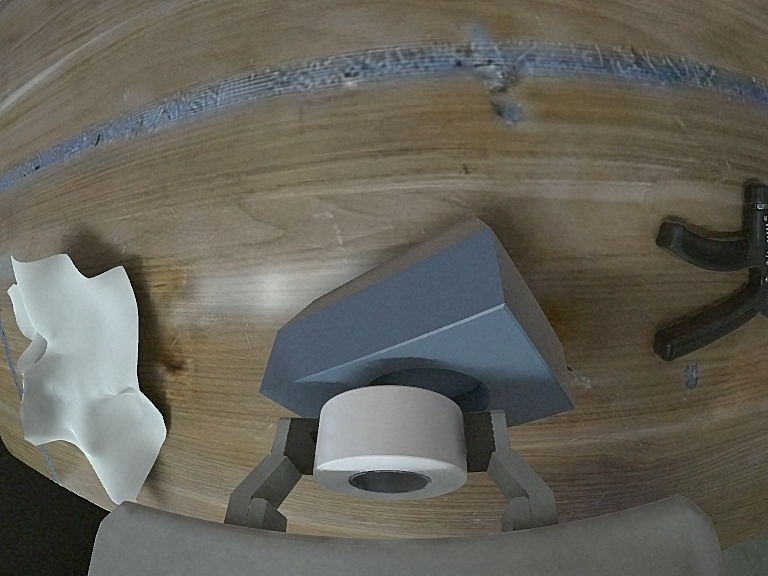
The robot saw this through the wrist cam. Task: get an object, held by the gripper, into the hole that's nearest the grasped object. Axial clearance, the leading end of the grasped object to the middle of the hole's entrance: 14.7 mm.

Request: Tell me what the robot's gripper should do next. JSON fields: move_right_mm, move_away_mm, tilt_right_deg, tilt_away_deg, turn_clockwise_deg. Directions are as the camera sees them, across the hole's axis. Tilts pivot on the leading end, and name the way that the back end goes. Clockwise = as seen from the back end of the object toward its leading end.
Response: {"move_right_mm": 13.5, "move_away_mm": 11.5, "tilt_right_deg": -3, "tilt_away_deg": 2, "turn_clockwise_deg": 0}

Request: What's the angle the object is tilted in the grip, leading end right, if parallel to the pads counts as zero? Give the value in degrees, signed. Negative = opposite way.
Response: 0.1

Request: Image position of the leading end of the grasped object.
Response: (391, 420)

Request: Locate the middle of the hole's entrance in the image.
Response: (426, 401)

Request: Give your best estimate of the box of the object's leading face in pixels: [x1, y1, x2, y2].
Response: [321, 384, 462, 446]

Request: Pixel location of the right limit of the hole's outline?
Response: (490, 403)

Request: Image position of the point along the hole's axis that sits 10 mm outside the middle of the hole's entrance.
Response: (426, 423)

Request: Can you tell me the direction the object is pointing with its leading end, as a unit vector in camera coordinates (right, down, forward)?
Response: [0.03, -0.70, 0.71]

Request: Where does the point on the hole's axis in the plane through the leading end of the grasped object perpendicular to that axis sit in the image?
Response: (425, 433)

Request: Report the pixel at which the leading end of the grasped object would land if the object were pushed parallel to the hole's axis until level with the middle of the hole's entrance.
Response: (394, 387)
